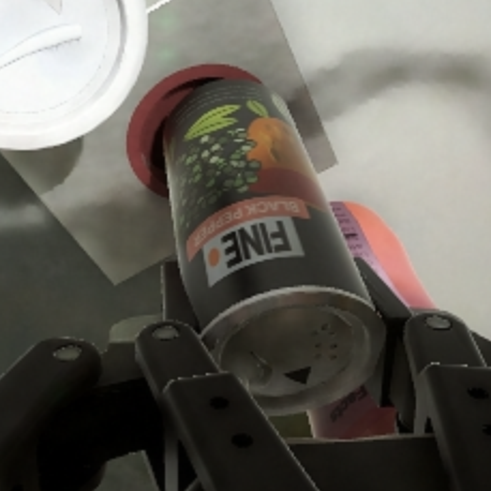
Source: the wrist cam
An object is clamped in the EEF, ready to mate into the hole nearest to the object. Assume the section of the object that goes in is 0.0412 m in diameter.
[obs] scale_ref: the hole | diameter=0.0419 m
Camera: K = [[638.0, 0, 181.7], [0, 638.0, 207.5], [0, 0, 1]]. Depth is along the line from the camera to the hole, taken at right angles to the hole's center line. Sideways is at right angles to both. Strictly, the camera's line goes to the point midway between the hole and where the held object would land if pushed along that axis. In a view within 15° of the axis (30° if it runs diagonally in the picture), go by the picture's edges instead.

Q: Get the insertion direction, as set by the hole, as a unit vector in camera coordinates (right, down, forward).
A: [-0.22, -0.57, 0.79]
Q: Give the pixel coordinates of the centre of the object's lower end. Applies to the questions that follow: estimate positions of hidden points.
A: (227, 136)
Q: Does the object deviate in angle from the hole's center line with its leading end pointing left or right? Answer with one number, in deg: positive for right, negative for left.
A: 8
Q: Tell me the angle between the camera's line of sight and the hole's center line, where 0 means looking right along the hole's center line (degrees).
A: 33
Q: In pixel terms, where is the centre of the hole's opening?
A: (203, 137)
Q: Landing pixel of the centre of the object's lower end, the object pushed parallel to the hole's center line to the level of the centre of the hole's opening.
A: (223, 129)
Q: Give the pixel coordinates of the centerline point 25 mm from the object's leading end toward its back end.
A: (240, 184)
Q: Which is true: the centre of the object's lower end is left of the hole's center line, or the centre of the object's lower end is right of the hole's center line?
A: right
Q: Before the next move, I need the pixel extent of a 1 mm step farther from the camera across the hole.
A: 2.6
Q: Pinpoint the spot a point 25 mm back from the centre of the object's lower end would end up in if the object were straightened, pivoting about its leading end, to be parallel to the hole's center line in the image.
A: (252, 179)
